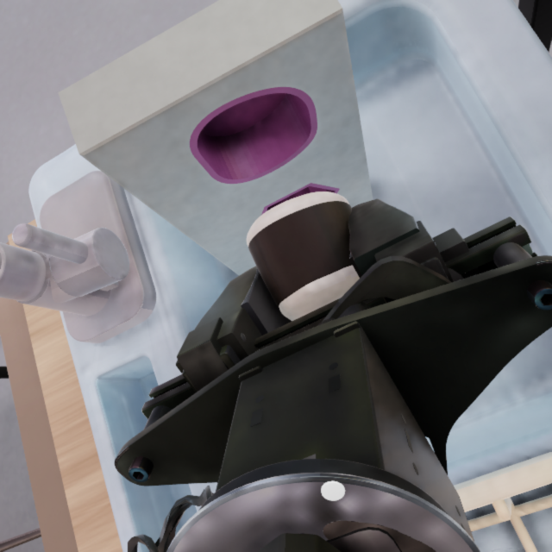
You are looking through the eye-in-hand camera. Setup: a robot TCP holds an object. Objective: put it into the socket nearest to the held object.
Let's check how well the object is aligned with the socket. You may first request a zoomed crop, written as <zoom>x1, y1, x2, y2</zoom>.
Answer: <zoom>100, 50, 400, 350</zoom>
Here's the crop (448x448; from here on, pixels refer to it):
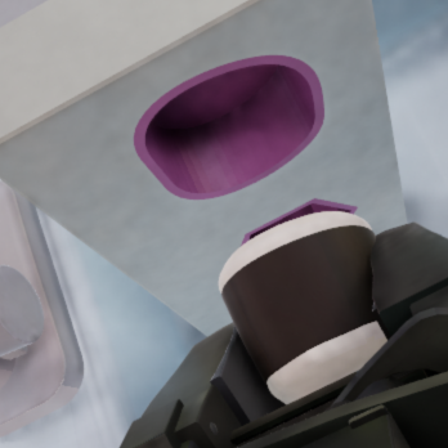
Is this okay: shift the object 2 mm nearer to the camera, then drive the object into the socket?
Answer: Yes. It's already straight, so go ahead.
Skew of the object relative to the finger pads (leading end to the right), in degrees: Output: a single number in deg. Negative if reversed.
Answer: -1
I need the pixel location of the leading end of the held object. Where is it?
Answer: [287, 248]
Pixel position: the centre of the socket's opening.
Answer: [232, 133]
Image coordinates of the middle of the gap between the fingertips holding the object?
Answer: [331, 323]
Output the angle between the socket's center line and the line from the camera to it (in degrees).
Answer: 57
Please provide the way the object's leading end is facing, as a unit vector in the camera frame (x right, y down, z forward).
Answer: [-0.39, -0.87, 0.29]
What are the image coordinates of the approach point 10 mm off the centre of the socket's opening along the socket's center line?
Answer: [249, 168]
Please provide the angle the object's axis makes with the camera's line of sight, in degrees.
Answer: 68
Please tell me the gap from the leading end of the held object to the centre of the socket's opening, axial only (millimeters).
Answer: 30
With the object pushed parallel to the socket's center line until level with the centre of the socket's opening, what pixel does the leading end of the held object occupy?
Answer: [234, 137]
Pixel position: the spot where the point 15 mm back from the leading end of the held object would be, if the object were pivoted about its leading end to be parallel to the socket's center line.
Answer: [315, 307]
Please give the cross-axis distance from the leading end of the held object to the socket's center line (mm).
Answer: 2
